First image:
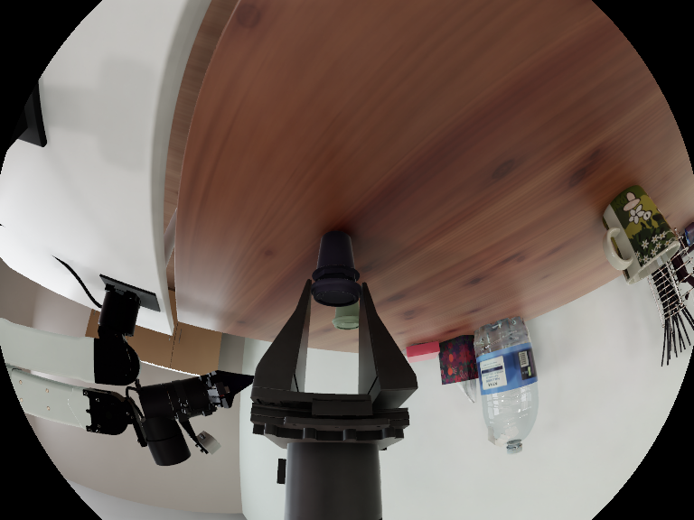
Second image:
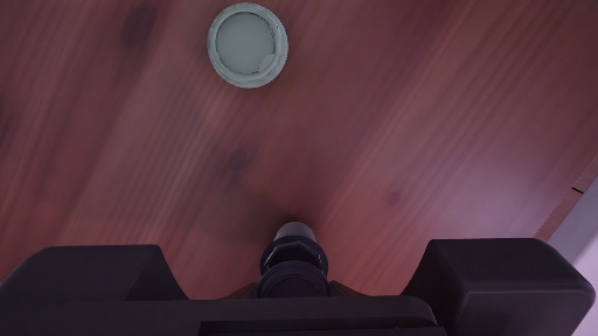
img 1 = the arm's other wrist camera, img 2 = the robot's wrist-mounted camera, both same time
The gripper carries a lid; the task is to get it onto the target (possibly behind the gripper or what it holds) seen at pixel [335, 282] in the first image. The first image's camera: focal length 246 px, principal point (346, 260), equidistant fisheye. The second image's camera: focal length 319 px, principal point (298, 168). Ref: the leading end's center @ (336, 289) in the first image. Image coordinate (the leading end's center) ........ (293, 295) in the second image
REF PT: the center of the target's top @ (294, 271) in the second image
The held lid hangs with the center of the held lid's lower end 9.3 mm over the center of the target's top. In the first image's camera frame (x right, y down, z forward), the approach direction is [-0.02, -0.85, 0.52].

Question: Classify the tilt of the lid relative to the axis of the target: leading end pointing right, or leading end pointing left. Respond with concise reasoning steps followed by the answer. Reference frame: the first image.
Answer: Leading end at (336, 289)
10 mm back along its center line: (335, 303)
If it were straight, that would be at (336, 303)
The difference has a component of 0.5 px left
At about 1.48 px/mm, that's 0.5 / 1.48 = 0.3 mm
Its tail end leans asin(0.3 / 10) = 2° that way, so its leading end points right
Final answer: right
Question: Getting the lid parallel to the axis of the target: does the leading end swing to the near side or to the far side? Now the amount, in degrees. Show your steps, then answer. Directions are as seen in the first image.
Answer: If it were straight, the lid would be seen about 66° from end-on
It's seen about 66° from end-on
Its tail end leans 66 - 66 = 0°
Final answer: 0°
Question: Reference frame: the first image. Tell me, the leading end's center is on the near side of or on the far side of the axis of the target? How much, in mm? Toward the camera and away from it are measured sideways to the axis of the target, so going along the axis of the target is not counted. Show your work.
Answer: The first image: leading end at (336, 289), target at (335, 282)
The second image: leading end at (293, 295), target at (294, 271)
Let g be the gap along the axis, d the offset away from the first image's camera, and s the offset to the right in the first image
s ≈ 0.5 mm
In the first image it looks 5.2 mm out along the axis: 0.9 g + 0.44 d = 5.2
In the second image it looks 10.8 mm out along the axis: 0.49 g - 0.87 d + 0.09 s = 10.8
Solving: g = 9.3 mm, d = -7.1 mm
Final answer: near side, 7.1 mm
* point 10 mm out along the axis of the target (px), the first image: (335, 294)
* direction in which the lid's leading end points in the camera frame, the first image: [0.01, -0.86, 0.52]
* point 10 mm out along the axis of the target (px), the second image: (293, 282)
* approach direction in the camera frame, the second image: [0.01, -0.20, 0.98]
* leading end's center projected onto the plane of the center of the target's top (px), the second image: (294, 284)
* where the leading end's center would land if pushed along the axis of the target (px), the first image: (336, 277)
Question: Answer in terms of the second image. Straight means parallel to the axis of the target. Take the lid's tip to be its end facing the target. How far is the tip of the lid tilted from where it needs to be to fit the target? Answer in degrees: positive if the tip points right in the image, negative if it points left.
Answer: -2°
